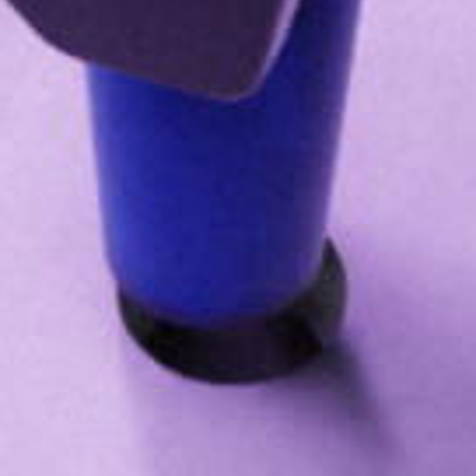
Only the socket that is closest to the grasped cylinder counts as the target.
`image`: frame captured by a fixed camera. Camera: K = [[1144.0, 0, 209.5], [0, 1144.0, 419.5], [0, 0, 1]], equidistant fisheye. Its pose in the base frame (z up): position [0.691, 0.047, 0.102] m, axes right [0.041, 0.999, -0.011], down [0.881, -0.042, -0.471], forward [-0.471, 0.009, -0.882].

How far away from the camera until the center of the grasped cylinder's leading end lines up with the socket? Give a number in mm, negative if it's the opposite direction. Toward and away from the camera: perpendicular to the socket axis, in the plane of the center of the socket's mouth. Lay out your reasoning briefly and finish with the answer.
Bottom at (213, 240), socket at (232, 284)
Gap along the axis ≈ 2.2 mm
Pushed straight in, it lands at (213, 257)
Its miss has a component of 27.0 px further from the camera
Scale that way ≈ 10.98 px/mm
Offset = 27.0 / 10.98 = 2.5 mm
Answer: -2.5
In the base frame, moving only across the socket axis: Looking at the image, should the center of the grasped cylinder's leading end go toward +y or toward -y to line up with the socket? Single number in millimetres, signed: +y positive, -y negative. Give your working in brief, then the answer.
Move to the right ≈ 1.4 mm, along [0.04, 1.00, 0.00]
Move further from the camera ≈ -2.5 mm, along [-1.00, 0.04, 0.00]
y: 1.4 × 1.0 + -2.5 × 0.04 = 1.3 mm
Answer: +1.3
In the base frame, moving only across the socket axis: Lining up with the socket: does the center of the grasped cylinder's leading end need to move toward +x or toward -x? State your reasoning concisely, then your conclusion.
Move to the right ≈ 1.4 mm, along [0.04, 1.00, 0.00]
Move further from the camera ≈ -2.5 mm, along [-1.00, 0.04, 0.00]
x: 1.4 × 0.04 + -2.5 × -1.0 = 2.6 mm
Answer: +x
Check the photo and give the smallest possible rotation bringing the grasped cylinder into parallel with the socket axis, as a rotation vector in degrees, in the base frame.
[1, 0, 0]
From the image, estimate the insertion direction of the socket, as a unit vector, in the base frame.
[0.00, 0.00, -1.00]
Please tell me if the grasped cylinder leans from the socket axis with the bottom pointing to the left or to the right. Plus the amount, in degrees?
1 degree left
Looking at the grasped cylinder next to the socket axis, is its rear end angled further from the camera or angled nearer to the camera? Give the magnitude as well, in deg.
0 degrees
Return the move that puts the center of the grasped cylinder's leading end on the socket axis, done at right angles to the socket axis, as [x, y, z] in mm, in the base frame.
[2.5, 1.3, 0.0]
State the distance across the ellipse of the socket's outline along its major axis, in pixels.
230
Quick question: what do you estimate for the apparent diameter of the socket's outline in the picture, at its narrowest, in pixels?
185
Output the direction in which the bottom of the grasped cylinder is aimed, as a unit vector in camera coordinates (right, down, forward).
[-0.01, 0.47, 0.88]
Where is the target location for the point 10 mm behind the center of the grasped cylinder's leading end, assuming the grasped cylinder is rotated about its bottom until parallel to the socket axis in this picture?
(211, 149)
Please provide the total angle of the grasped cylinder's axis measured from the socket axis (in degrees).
1
